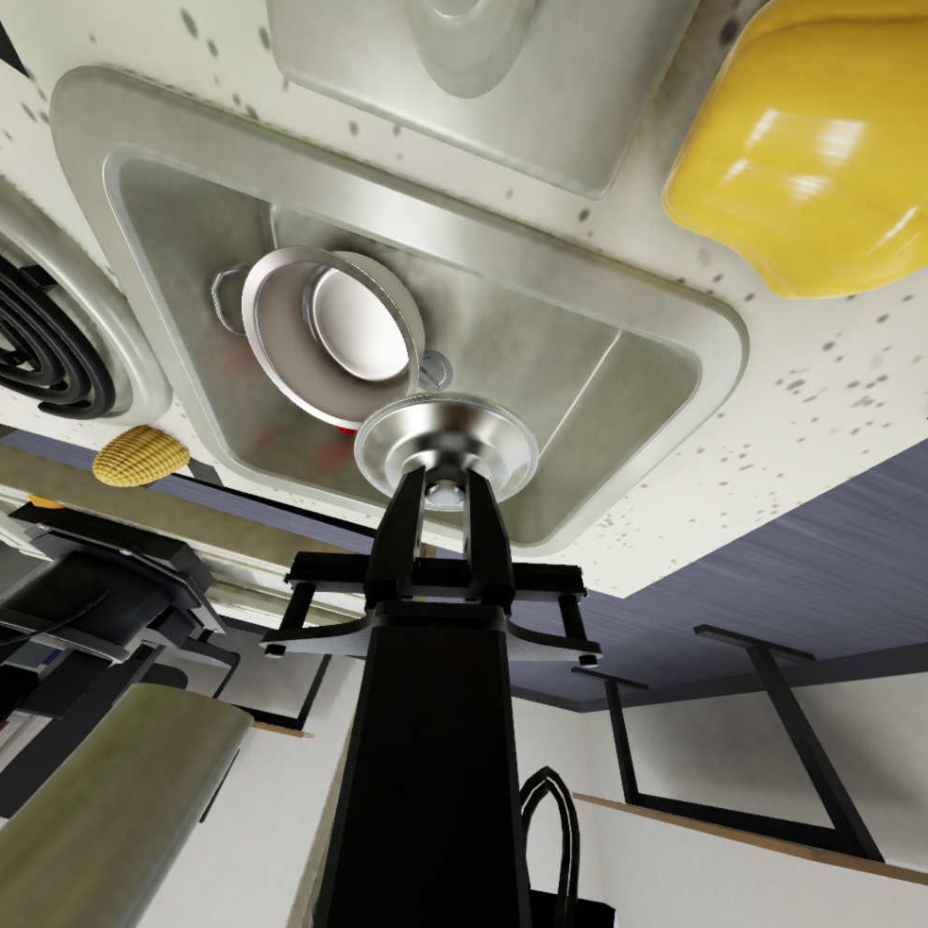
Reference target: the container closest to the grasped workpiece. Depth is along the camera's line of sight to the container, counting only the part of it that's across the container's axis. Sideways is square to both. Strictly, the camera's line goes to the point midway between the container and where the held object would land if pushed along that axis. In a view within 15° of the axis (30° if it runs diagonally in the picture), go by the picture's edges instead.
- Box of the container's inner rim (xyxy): [76, 127, 725, 553]
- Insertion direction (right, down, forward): [0.15, -0.69, 0.71]
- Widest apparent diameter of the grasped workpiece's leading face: 184 px
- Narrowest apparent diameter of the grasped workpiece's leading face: 117 px
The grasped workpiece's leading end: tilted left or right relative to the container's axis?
Left
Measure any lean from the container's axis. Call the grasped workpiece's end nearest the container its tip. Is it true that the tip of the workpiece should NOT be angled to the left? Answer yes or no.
yes
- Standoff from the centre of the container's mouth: 20 mm
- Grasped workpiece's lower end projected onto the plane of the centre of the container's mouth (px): (453, 439)
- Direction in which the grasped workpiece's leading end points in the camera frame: [0.02, -0.80, 0.60]
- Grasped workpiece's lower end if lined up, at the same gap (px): (391, 452)
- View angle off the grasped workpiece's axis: 52 deg
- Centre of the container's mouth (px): (402, 428)
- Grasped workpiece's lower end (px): (446, 464)
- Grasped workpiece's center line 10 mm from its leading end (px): (446, 480)
